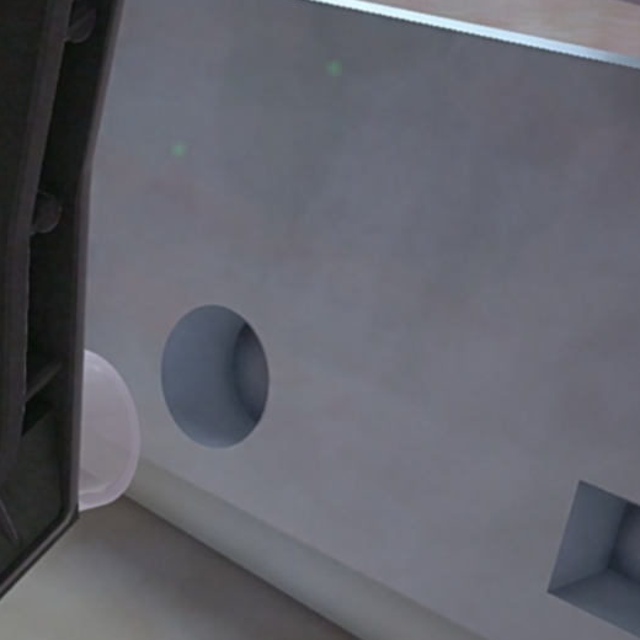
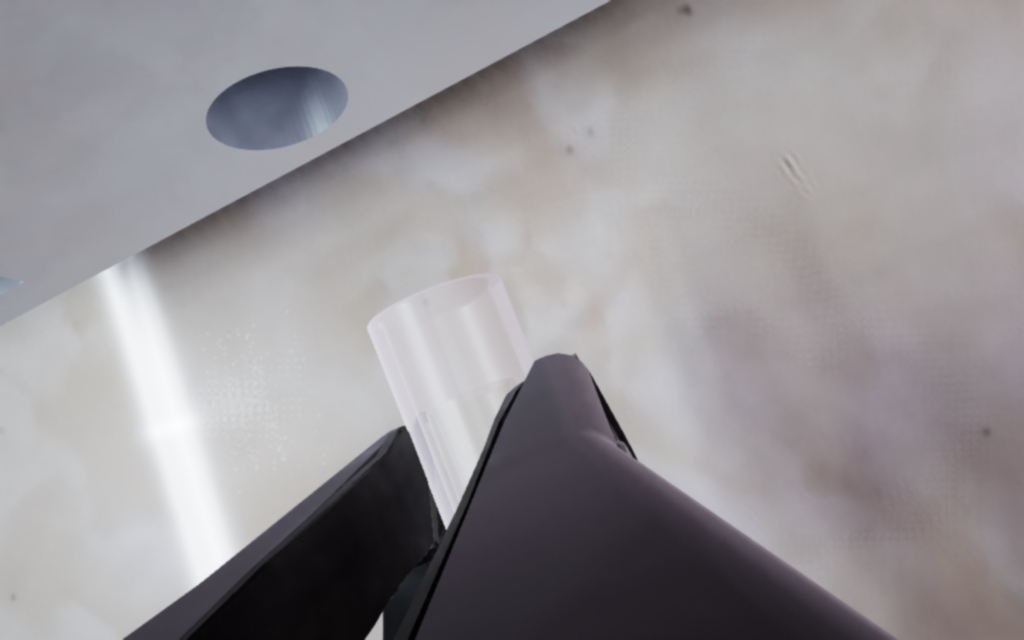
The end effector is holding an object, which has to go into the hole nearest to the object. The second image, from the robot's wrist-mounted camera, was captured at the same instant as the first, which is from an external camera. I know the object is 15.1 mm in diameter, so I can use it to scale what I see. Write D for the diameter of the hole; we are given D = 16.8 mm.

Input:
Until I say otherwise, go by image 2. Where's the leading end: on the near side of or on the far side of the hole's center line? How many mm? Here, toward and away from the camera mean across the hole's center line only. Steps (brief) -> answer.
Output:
Image 2: leading end at (434, 302), hole at (279, 111)
Image 1: leading end at (85, 427), hole at (213, 376)
Let g be the gap along the axis, d the offset away from image 2's camera, and s the offset to the right in image 2
s ≈ 9.2 mm
In image 2 it looks 23.0 mm out along the axis: 0.85 g + 0.52 d - 0.03 s = 23.0
In image 1 it looks 3.5 mm across the axis (down is positive): 0.71 d + 0.71 s = 3.5
Solving: g = 30.0 mm, d = -4.3 mm
Final answer: near side, 4.3 mm
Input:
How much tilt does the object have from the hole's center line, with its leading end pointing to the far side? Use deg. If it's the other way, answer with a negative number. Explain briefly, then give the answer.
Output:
Leading end at (434, 302)
10 mm back along its center line: (468, 390)
If it were straight, that would be at (466, 389)
The difference has a component of 1.2 px to the far side
At about 1.77 px/mm, that's 1.2 / 1.77 = 0.7 mm
Its tail end leans asin(0.7 / 10) = 4° that way, so its leading end points to the near side
Final answer: -4
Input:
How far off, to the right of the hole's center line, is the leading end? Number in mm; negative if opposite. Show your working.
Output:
Leading end at (434, 302), hole at (279, 111)
Gap along the axis ≈ 29.8 mm
Pushed straight in, it lands at (348, 68)
Its miss has a component of 79.9 px right
Scale that way ≈ 8.66 px/mm
Offset = 79.9 / 8.66 = 9.2 mm
Final answer: +9.2
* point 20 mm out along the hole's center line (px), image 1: (88, 389)
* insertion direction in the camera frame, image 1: [0.65, -0.04, 0.76]
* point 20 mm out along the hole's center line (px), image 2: (329, 261)
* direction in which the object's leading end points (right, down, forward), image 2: [-0.37, -0.91, 0.16]
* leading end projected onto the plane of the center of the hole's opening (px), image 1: (279, 401)
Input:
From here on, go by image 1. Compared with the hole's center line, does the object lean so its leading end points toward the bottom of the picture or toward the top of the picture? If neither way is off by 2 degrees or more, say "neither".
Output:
up
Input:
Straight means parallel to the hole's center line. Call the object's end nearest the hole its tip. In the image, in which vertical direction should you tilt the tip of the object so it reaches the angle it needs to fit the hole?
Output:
Down
